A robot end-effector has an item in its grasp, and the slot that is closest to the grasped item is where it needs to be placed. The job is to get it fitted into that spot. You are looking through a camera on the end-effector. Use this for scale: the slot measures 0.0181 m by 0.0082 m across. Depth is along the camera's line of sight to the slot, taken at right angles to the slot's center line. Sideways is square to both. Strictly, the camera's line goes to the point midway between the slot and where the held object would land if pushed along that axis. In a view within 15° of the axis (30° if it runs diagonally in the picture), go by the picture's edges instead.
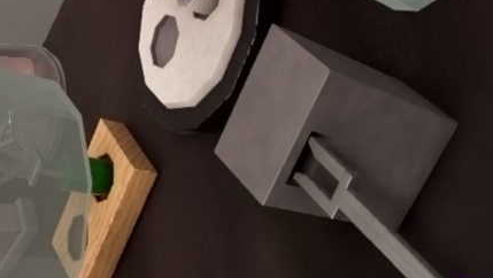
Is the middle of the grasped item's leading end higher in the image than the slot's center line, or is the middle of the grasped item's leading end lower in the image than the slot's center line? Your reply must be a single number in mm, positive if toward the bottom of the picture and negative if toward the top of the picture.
-0.2
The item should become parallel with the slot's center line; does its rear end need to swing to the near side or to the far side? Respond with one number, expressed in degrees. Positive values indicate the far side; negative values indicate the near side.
-0.6
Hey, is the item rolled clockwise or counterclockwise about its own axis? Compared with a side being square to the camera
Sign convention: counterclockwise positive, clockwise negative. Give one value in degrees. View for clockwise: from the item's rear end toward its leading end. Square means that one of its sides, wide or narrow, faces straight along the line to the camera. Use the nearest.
+28.5
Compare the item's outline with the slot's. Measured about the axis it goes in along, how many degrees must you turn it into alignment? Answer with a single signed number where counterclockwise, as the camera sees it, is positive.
-5.3 degrees
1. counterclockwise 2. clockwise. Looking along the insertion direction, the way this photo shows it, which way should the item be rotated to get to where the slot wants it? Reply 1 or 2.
2
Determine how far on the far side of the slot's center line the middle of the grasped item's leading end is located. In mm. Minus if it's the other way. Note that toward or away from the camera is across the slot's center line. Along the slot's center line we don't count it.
-1.9
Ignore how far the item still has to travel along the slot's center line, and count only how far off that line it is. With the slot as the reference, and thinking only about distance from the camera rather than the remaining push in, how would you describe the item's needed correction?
Further from the camera
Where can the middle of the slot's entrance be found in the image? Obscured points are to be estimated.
(308, 160)
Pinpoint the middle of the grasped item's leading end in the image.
(306, 158)
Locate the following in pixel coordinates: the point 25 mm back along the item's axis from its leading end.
(353, 204)
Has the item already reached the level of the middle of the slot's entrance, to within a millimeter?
Yes
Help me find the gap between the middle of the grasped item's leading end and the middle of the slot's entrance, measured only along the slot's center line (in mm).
0.7
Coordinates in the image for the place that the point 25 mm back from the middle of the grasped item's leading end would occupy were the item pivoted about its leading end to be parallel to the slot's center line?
(353, 203)
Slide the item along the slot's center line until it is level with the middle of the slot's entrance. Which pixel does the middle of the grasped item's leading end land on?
(305, 156)
